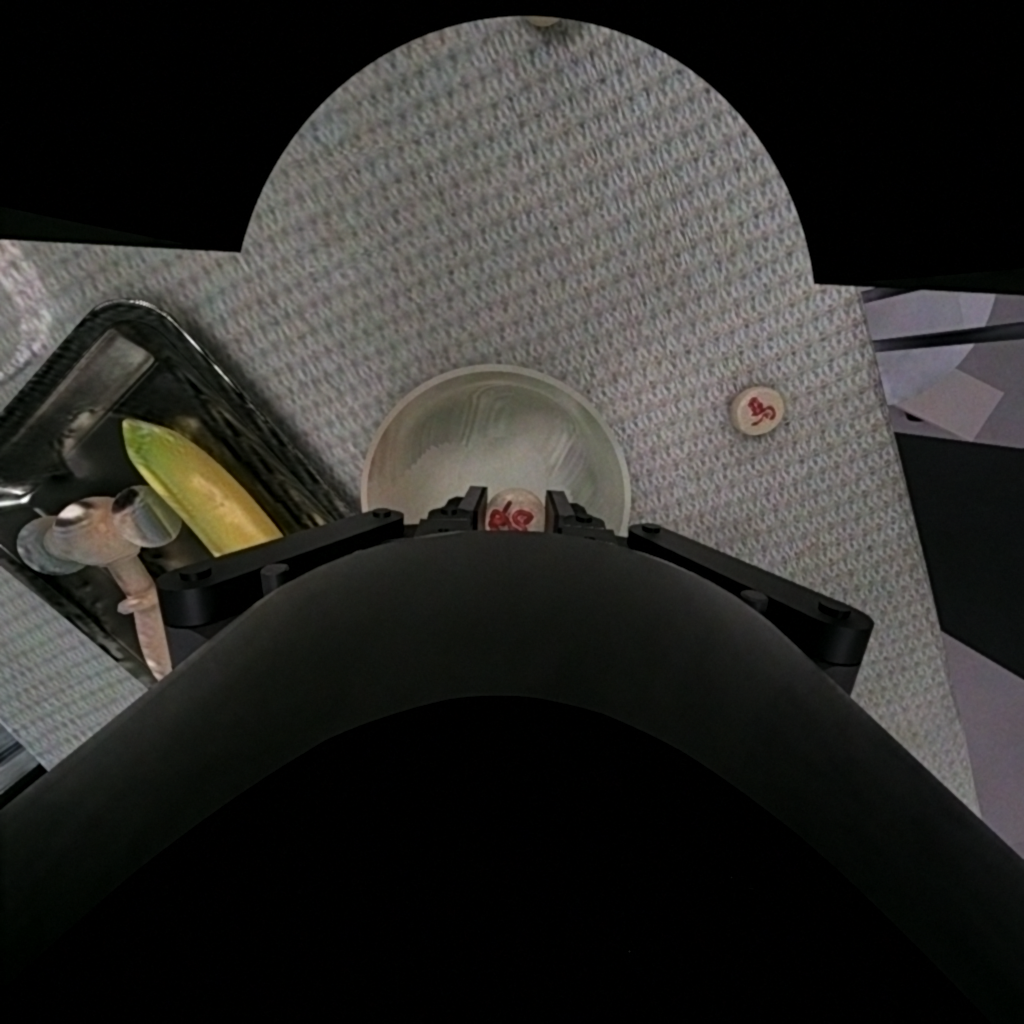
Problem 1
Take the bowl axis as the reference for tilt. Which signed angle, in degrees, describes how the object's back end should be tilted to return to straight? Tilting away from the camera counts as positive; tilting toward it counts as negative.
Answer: -3.8°
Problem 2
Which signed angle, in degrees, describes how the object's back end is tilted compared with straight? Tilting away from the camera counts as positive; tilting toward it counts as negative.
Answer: +3.8°
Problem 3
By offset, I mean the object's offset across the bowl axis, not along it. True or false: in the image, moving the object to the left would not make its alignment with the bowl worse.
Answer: True
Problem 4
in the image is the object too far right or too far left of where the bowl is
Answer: too far right
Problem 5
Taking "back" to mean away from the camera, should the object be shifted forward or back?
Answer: back
